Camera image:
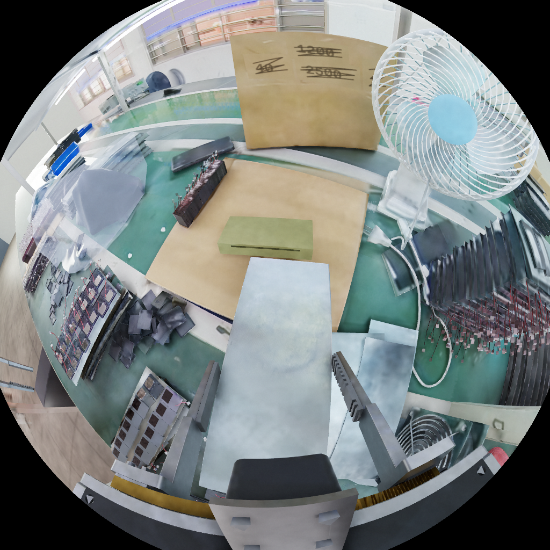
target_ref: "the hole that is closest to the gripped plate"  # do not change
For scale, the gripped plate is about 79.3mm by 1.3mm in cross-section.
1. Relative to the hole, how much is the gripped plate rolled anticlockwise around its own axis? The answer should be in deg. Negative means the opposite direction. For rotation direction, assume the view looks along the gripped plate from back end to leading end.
-0.6
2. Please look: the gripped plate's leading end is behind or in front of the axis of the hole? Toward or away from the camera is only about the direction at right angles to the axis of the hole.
In front
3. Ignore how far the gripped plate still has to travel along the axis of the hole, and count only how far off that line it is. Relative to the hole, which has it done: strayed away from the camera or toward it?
toward
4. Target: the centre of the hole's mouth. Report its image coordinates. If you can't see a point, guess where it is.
(264, 248)
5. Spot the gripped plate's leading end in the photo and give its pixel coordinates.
(289, 260)
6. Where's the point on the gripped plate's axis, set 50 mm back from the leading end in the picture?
(285, 302)
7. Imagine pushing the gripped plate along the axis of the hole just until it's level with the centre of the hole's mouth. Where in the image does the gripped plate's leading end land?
(291, 242)
